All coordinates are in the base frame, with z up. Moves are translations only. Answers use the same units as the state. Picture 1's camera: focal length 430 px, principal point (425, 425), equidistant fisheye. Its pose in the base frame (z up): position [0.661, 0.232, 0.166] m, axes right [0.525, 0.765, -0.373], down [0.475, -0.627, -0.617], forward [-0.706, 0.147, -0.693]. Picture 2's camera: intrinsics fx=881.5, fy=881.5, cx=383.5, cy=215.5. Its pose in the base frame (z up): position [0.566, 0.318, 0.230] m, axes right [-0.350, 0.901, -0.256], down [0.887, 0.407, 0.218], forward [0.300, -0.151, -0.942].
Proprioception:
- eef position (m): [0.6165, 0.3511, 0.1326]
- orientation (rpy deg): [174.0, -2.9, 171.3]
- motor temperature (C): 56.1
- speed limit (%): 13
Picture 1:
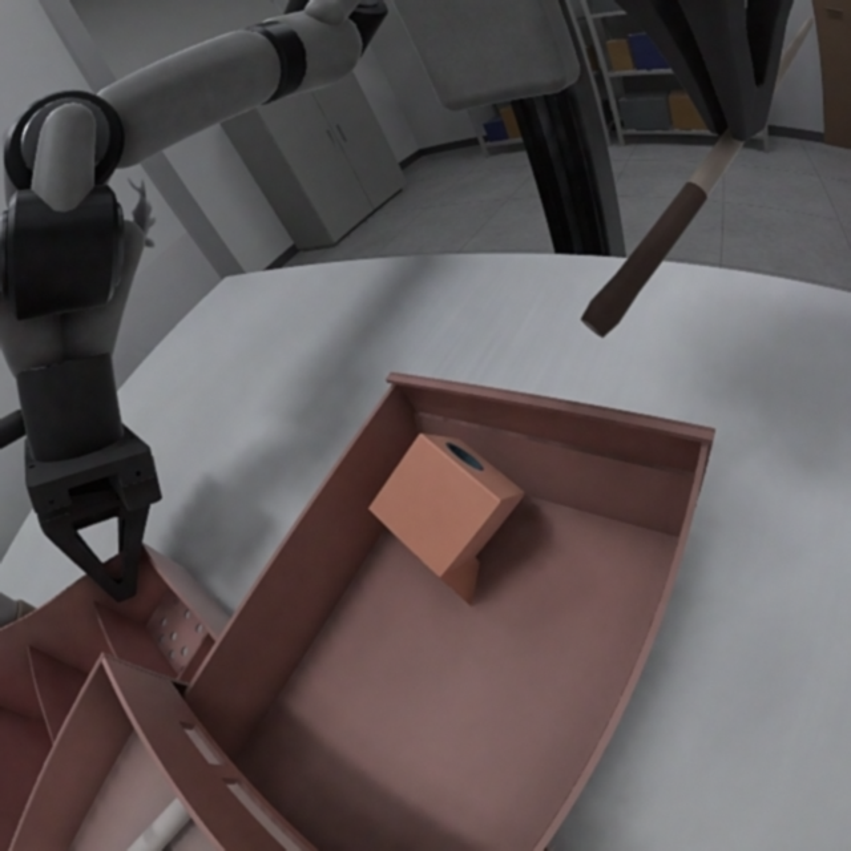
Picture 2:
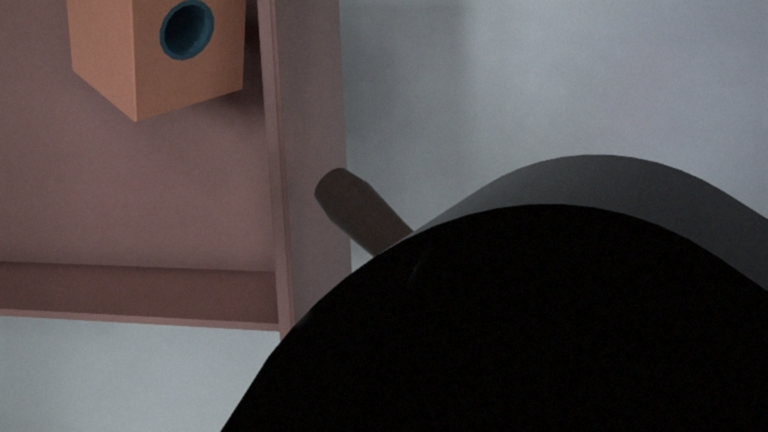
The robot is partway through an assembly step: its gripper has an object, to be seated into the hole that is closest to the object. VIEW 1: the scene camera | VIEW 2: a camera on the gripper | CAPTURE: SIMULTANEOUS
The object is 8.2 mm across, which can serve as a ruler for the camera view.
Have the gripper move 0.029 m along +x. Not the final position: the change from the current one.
[0.0290, 0.0000, 0.0000]
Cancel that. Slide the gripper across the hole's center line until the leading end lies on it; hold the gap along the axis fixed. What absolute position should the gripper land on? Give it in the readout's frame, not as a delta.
[0.6085, 0.3509, 0.1339]
